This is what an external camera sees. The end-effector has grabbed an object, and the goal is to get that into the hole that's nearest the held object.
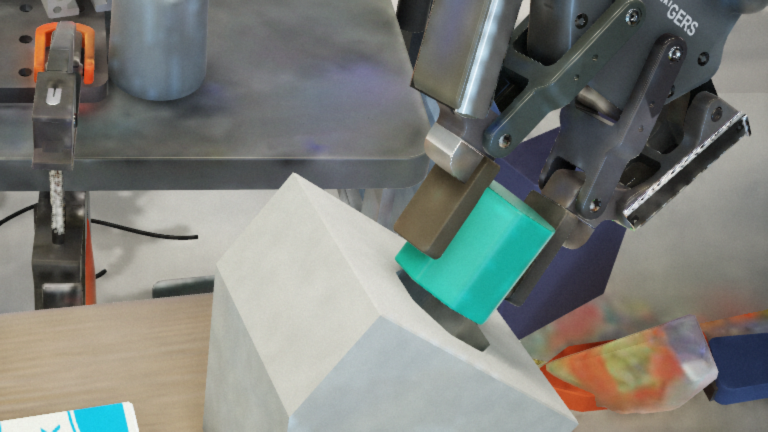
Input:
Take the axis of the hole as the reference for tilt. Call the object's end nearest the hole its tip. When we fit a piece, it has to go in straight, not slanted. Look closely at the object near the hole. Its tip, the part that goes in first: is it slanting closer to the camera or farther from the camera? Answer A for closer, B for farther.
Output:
A
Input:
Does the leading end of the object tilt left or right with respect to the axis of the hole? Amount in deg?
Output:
5° right
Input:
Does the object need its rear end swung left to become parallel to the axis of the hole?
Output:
no
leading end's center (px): (440, 290)
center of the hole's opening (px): (443, 308)
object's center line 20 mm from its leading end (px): (475, 244)
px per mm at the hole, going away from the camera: 0.7
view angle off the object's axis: 81°
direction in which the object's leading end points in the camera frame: [-0.59, 0.80, 0.13]
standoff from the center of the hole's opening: 4 mm
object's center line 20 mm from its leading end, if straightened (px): (478, 247)
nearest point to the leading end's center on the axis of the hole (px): (450, 300)
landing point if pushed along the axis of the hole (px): (433, 298)
